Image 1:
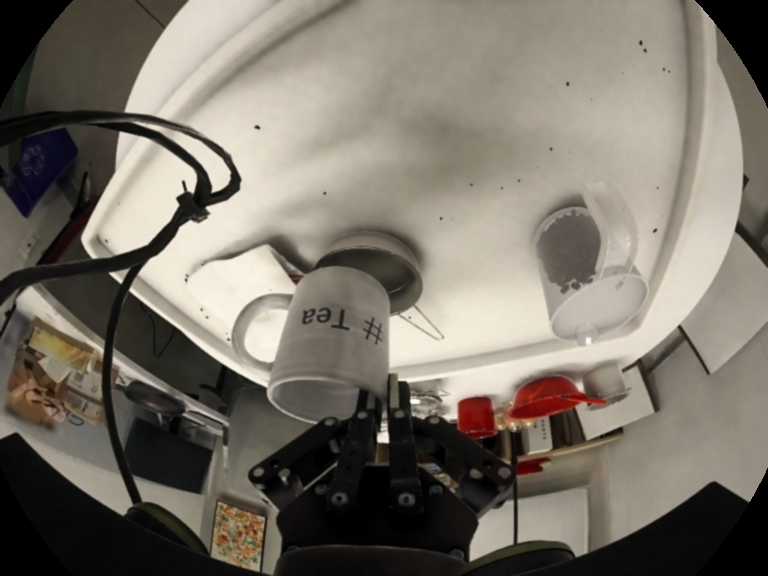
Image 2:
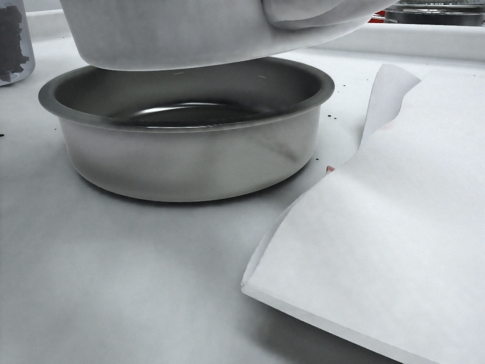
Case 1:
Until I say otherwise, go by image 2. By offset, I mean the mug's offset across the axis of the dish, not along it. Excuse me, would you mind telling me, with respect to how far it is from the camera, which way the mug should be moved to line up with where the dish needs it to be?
Farther from the camera
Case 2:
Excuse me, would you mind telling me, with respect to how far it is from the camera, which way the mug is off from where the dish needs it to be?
Too near the camera
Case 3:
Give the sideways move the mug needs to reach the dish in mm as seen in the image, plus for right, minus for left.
-11.3 mm
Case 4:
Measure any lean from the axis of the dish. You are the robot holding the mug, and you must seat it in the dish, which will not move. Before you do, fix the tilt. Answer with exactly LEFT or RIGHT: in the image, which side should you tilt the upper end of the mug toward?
RIGHT
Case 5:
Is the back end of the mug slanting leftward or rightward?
It slants leftward.
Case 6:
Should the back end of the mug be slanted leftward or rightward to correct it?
It should be slanted rightward.
